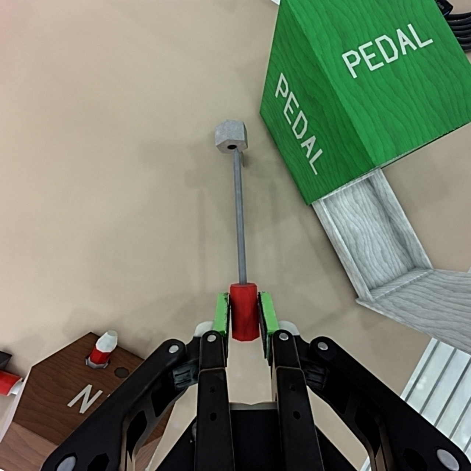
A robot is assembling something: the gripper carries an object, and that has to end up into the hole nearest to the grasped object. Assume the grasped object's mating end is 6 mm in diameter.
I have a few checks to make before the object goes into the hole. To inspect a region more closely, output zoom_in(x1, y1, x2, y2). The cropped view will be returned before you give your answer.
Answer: zoom_in(200, 100, 300, 200)
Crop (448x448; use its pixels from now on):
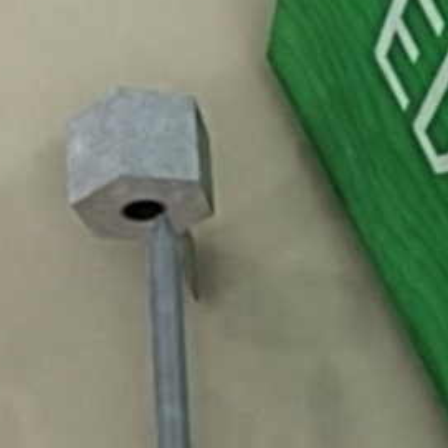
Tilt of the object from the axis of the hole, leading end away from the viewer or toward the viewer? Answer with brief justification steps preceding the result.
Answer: If it were straight, the object would be seen about 64° from end-on
It's seen about 62° from end-on
Its rear end leans 64 - 62 = 2° toward the viewer, so its leading end points away from the viewer
=> Away
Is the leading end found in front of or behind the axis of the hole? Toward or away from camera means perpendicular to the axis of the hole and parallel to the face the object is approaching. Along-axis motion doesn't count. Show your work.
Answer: Leading end at (162, 216), hole at (143, 210)
Gap along the axis ≈ 3.3 mm
Pushed straight in, it lands at (160, 198)
Its miss has a component of 10.9 px toward the viewer
Scale that way ≈ 2.75 px/mm
Offset = 10.9 / 2.75 = 4.0 mm
=> In front
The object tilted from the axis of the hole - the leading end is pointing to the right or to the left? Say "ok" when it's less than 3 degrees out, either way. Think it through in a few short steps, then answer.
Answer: Leading end at (162, 216)
30 mm back along its center line: (170, 381)
If it were straight, that would be at (172, 382)
The difference has a component of 2.3 px to the left
At about 5.73 px/mm, that's 2.3 / 5.73 = 0.4 mm
Its rear end leans asin(0.4 / 30) = 1° that way, so its leading end points to the right
=> ok
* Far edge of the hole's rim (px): (144, 220)
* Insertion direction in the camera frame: [-0.06, -1.00, 0.05]
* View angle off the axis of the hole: 63 degrees
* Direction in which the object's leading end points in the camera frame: [-0.05, -1.00, 0.08]
